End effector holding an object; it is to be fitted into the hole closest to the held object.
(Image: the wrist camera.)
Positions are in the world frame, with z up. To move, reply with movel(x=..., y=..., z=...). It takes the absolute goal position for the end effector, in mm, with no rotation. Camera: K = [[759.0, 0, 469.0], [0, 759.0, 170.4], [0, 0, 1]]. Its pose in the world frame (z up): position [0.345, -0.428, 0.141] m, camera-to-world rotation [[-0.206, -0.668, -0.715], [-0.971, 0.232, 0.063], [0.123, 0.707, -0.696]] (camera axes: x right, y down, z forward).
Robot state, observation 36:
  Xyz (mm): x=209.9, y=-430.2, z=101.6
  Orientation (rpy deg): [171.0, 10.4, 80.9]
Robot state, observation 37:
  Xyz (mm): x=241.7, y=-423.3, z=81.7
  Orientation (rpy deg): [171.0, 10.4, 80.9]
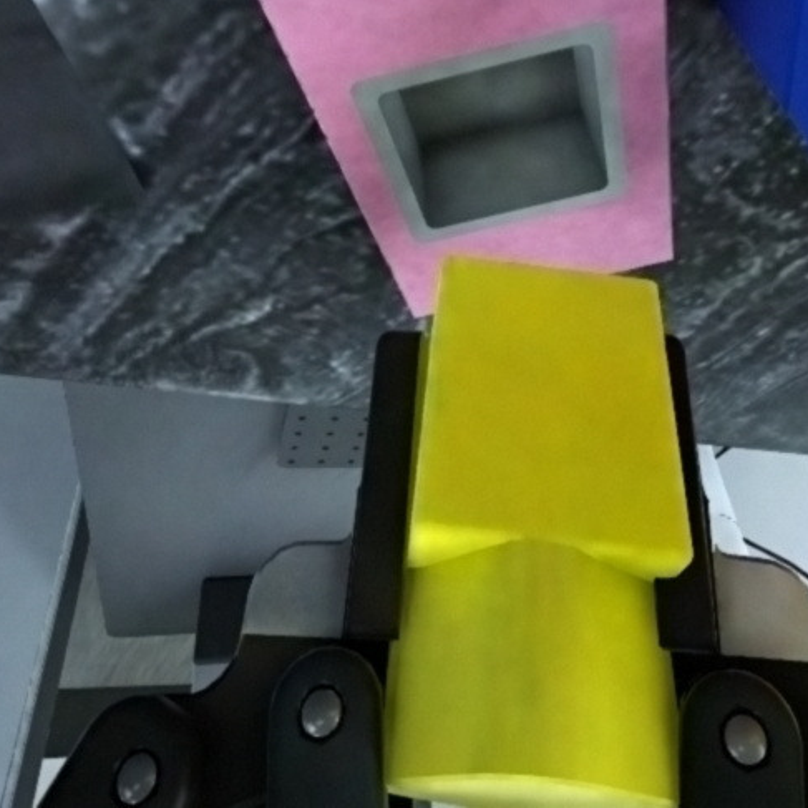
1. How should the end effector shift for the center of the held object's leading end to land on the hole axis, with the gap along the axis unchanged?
movel(x=252.8, y=-425.0, z=81.7)
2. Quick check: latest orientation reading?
[171.0, 10.4, 80.9]
